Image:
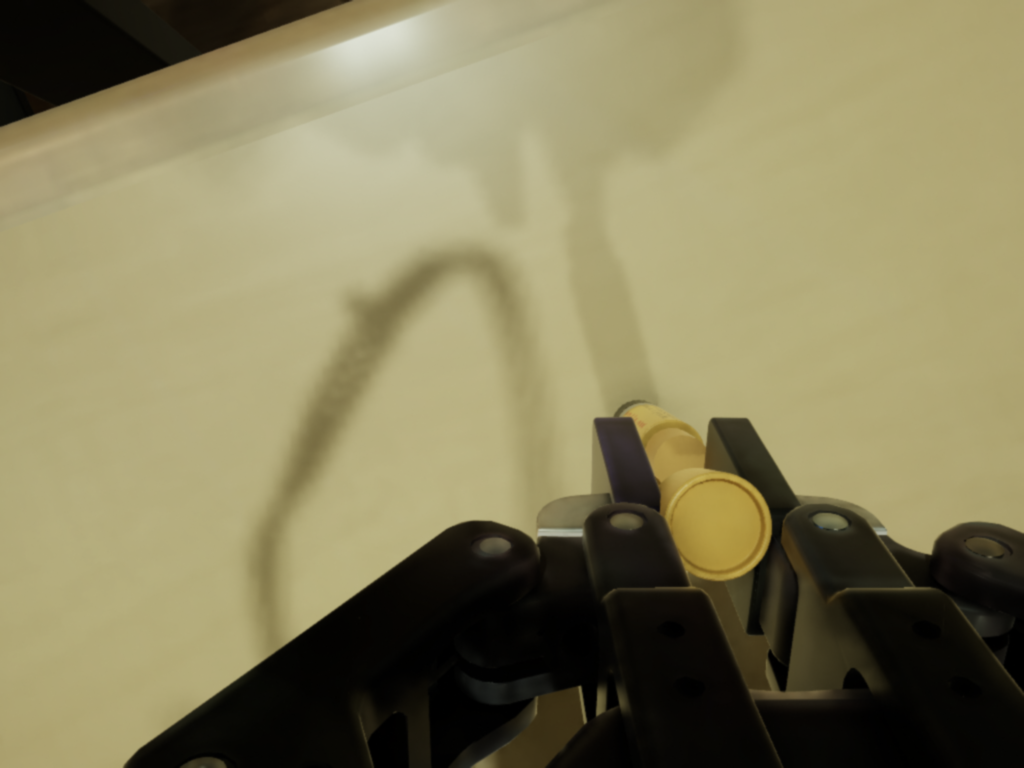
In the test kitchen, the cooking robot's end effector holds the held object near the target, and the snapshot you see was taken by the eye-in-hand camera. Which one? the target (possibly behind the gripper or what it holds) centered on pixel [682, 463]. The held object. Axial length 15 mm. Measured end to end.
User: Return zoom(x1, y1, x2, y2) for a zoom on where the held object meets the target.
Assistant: zoom(570, 360, 800, 590)
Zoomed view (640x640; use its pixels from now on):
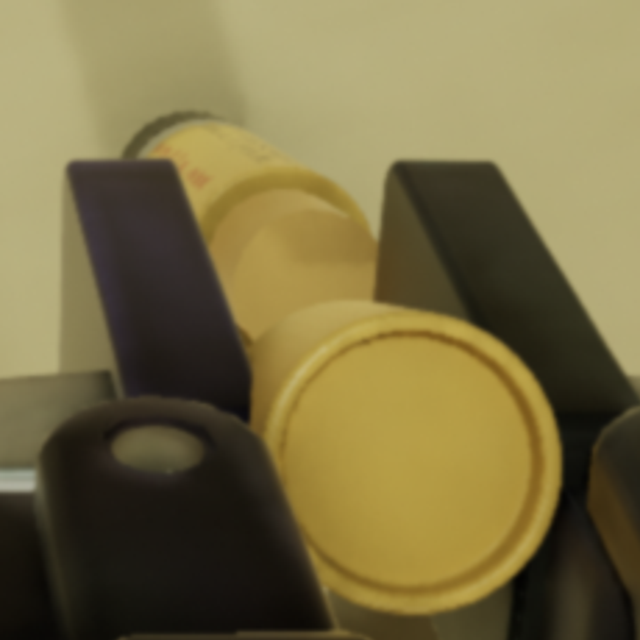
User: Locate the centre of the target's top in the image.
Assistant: (312, 288)
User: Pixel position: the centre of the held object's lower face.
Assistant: (350, 435)
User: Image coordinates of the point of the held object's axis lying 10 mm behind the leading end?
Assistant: (390, 453)
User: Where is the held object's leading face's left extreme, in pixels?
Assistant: (215, 436)
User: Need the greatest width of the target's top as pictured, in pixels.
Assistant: 160
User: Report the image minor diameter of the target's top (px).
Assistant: 154
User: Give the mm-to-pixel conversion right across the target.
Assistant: 13.7
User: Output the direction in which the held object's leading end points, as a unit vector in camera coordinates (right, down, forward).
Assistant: [-0.01, 0.05, 1.00]
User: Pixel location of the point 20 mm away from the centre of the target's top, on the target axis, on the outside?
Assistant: (370, 336)
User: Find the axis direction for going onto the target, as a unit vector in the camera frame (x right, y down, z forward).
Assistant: [0.00, -0.07, 1.00]
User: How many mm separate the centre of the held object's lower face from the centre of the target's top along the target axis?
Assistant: Unclear from nearly end-on: roughly 27 to 47 mm. A look from the side would help.
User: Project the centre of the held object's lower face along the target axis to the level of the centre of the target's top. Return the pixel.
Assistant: (234, 313)
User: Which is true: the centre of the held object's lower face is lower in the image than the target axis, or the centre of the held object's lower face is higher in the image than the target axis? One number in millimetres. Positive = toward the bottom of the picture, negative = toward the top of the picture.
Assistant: 2
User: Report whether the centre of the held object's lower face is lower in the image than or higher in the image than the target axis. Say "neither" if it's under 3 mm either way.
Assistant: neither
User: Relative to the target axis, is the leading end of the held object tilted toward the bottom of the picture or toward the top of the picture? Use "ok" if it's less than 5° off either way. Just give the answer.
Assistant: down
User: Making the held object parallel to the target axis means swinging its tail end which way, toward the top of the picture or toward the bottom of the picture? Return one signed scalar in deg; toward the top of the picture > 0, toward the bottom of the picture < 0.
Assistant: -7.0
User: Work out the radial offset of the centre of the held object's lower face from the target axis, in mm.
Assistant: 6
